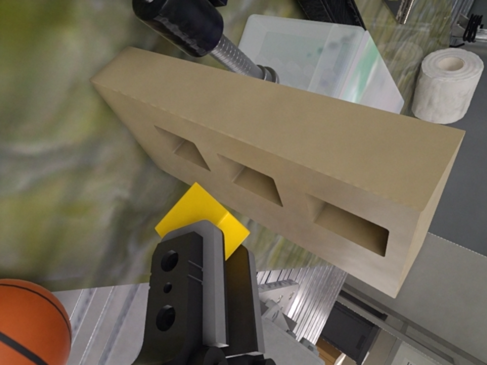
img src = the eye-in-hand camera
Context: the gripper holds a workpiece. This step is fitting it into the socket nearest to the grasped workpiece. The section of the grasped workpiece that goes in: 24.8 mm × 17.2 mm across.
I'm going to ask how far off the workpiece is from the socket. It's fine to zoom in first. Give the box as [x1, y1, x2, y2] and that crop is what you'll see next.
[160, 80, 320, 240]
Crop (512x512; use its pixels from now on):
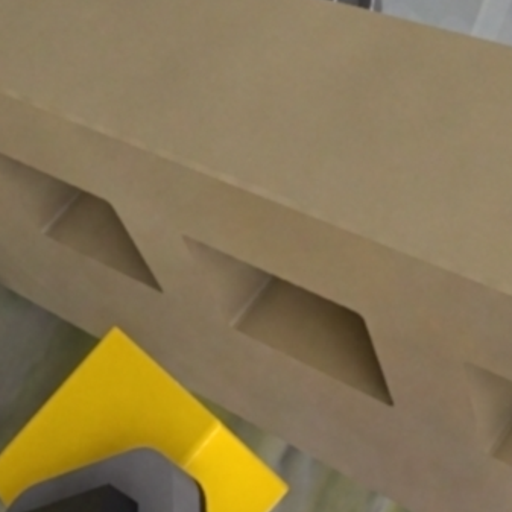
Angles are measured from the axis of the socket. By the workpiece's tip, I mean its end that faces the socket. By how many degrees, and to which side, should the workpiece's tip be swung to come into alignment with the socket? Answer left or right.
4.3 degrees, left
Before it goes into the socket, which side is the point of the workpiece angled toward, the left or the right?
It's angled toward the right.
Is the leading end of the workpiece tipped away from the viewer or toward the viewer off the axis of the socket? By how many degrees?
toward, 13.2°
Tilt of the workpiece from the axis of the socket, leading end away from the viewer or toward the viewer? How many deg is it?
toward, 13.2°
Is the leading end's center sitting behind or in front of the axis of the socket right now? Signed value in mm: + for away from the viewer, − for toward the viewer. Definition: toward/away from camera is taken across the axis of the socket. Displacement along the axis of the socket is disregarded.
-0.7
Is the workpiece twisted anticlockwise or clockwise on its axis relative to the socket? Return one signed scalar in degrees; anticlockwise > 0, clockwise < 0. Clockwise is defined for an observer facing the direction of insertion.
8.8
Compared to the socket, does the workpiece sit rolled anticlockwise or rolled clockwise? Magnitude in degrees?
anticlockwise, 8.8°
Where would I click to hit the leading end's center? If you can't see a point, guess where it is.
[200, 405]
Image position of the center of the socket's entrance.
[288, 321]
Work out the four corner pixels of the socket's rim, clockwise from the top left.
[179, 232], [362, 314], [395, 409], [229, 326]
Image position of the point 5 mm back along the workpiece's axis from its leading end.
[172, 435]
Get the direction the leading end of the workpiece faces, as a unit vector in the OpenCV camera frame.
[0.68, -0.73, 0.10]
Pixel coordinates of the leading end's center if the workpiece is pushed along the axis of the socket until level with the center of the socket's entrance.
[276, 309]
